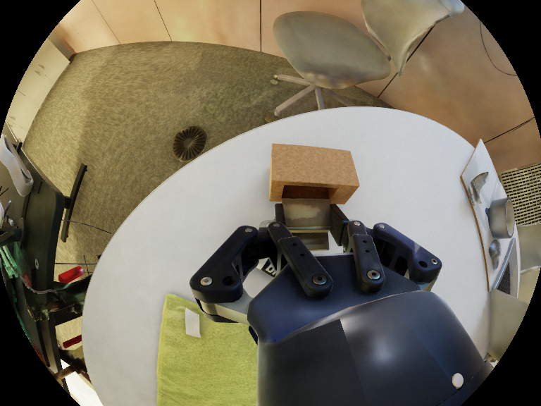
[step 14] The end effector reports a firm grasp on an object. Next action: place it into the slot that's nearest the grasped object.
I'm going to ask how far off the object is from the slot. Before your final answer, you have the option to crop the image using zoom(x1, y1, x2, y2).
zoom(260, 160, 360, 260)
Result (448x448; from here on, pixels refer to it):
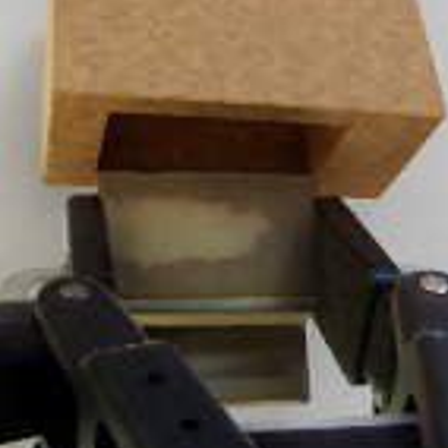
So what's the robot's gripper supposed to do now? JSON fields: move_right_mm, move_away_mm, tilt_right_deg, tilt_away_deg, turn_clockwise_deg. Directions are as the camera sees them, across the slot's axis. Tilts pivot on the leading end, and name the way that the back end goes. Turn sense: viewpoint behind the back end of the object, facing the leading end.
{"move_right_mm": 4.3, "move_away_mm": -9.4, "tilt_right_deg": 0, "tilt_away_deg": -5, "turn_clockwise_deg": 1}
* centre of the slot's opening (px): (219, 149)
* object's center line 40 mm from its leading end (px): (213, 388)
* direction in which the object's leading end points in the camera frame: [0.00, -0.92, 0.38]
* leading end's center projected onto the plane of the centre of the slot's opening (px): (199, 174)
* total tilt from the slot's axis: 5°
